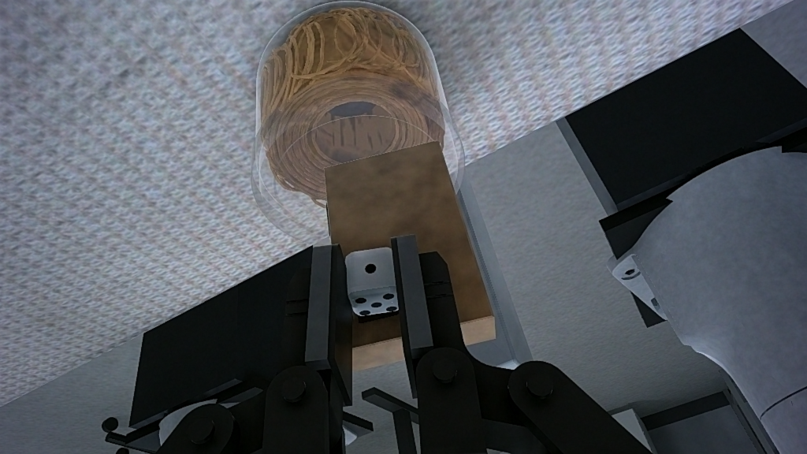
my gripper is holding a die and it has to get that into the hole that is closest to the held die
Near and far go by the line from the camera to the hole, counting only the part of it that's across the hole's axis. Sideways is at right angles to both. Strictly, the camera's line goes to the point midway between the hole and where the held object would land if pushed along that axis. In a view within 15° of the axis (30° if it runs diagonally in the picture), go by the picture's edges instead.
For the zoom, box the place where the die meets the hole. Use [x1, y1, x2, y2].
[340, 260, 450, 370]
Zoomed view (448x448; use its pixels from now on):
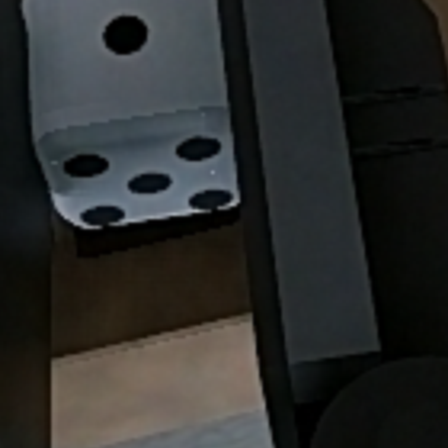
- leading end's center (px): (153, 137)
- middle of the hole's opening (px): (145, 152)
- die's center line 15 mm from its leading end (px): (126, 36)
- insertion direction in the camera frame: [0.17, 0.60, 0.78]
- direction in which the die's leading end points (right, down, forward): [0.09, 0.57, 0.82]
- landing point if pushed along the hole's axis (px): (171, 182)
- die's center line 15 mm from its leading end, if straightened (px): (109, 28)

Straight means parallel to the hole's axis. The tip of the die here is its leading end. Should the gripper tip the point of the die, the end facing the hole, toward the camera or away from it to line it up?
Toward the camera

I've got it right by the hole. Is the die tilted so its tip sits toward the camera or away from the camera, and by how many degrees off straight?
Tip away from the camera, 4°

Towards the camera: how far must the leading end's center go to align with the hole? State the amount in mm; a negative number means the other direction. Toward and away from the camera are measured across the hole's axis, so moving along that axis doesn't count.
-3.4

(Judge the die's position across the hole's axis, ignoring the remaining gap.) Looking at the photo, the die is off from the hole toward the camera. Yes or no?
Yes

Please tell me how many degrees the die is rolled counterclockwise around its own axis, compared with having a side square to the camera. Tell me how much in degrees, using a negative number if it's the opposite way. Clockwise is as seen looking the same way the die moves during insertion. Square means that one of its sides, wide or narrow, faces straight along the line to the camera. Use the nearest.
-9

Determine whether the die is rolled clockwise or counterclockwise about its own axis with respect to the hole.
clockwise
